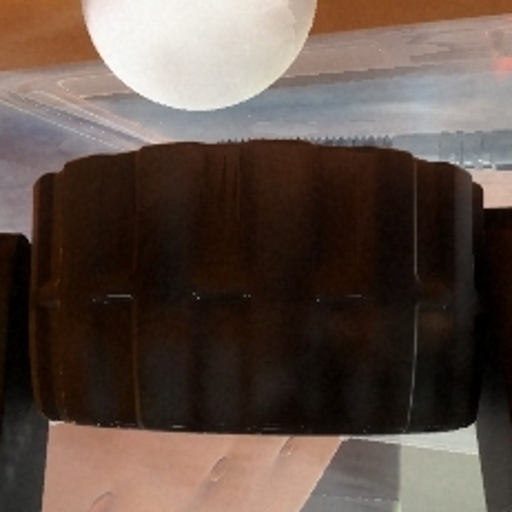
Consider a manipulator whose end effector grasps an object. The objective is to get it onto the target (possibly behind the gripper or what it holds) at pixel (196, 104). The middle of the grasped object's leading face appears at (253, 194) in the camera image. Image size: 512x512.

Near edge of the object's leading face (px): (265, 133)
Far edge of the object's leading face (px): (246, 229)
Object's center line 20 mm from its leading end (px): (252, 336)
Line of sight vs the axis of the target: 74.6°
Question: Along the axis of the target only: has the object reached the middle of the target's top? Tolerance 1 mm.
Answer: No
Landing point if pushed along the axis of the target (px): (255, 88)
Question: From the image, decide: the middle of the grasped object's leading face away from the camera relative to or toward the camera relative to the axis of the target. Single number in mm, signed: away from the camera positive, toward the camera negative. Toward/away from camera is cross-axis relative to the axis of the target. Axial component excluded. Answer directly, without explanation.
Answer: -9.0
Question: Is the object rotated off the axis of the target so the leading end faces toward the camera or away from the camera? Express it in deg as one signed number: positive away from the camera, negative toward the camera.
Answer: 2.5
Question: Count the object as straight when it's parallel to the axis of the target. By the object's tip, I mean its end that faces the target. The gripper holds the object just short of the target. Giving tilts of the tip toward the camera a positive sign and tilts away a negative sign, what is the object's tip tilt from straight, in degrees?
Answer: -2.5°
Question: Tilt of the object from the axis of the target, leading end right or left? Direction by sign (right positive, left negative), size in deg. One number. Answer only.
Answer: -0.3
